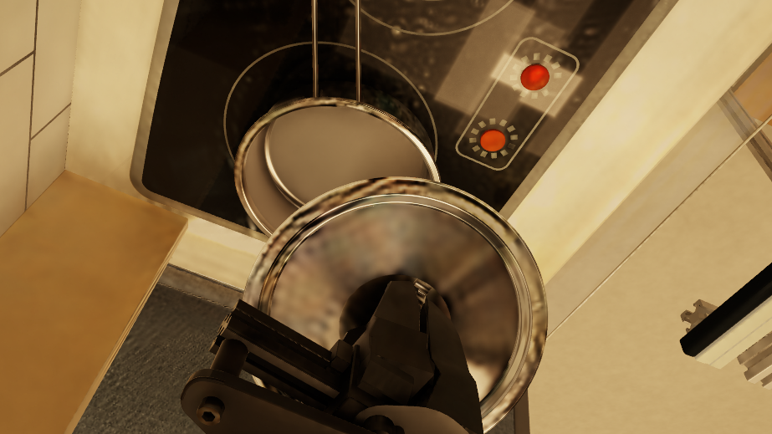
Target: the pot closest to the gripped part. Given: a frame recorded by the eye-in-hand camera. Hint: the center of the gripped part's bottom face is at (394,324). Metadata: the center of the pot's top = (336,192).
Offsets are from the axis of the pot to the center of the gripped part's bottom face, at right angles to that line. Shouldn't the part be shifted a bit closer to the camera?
No
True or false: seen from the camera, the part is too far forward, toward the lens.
True
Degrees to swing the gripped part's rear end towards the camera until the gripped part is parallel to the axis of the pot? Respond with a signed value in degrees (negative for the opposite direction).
-26
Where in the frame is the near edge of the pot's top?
(350,100)
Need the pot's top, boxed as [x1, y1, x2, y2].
[233, 98, 441, 267]
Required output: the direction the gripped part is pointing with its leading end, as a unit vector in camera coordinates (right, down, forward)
[-0.02, -0.21, 0.98]
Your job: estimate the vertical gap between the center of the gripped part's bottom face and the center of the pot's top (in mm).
88.0 mm
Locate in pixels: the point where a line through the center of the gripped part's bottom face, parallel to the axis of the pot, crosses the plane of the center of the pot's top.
(412,170)
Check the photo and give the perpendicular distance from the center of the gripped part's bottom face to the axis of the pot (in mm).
38.4 mm
